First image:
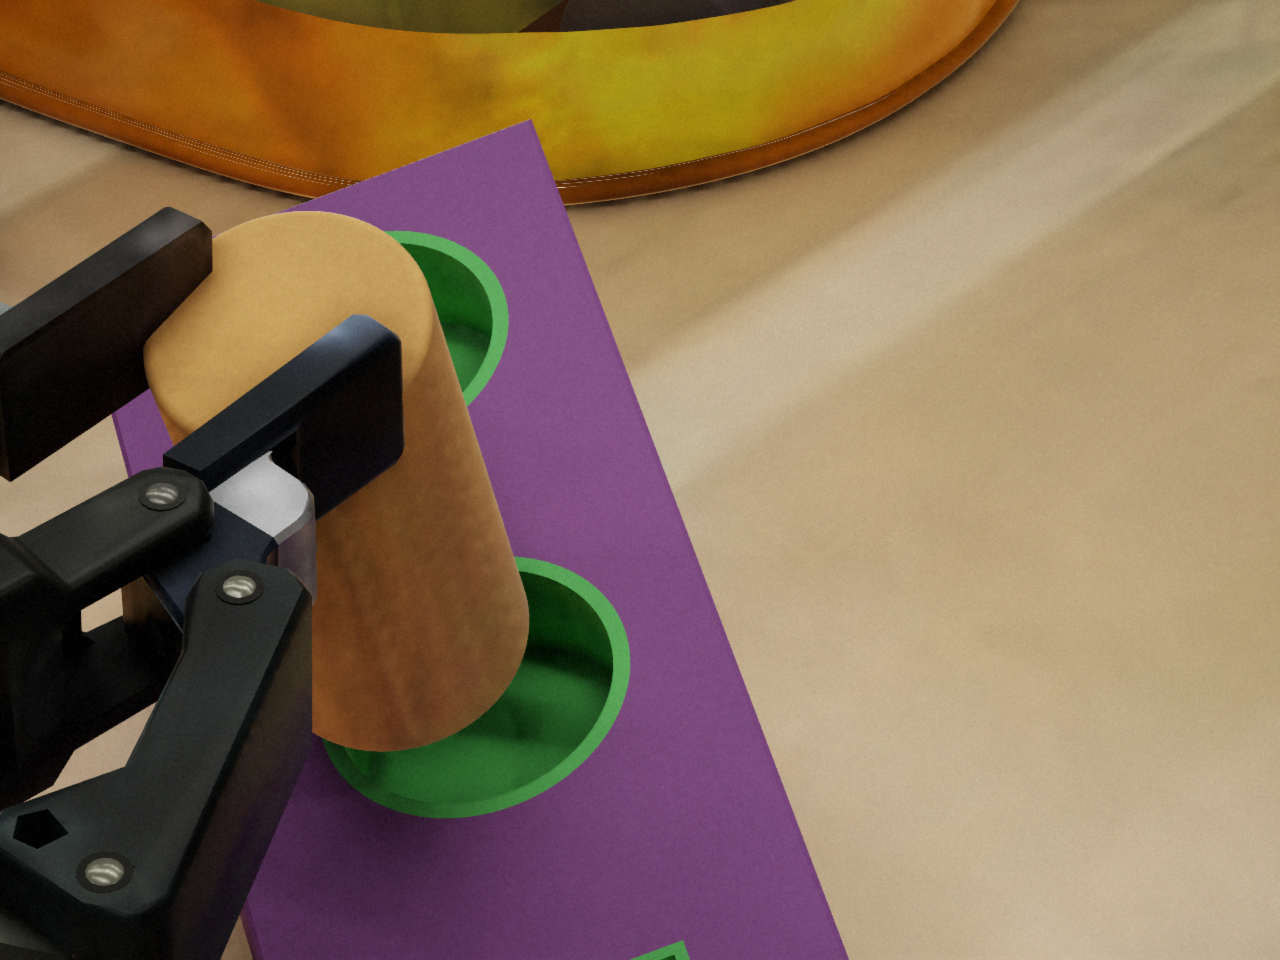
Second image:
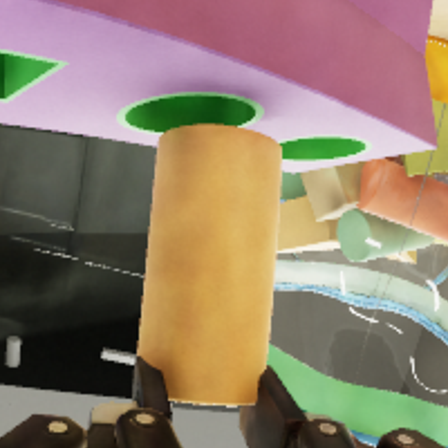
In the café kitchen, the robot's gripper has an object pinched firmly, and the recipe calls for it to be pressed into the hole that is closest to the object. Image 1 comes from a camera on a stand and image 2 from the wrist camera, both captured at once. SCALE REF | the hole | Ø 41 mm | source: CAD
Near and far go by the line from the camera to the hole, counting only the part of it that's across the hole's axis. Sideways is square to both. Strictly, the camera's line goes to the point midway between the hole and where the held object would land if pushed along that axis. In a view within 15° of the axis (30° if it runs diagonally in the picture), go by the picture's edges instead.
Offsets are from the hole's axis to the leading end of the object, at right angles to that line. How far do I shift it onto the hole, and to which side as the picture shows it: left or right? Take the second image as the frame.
8.6 mm to the left
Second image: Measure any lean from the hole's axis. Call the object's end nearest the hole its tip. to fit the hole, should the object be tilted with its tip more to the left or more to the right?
left
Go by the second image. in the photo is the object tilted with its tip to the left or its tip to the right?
right
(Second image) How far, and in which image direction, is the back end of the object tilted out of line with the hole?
6.7° to the left
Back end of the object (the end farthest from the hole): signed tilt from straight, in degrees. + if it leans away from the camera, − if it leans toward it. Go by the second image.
-3.3°
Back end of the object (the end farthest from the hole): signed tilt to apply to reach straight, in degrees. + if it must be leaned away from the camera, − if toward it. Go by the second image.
3.3°
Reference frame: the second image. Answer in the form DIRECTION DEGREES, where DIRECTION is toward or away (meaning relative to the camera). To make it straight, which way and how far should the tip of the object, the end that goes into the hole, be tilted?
toward 3.3
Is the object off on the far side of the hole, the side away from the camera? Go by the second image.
No
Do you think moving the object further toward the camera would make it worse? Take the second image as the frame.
Yes
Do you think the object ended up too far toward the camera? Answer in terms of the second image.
Yes
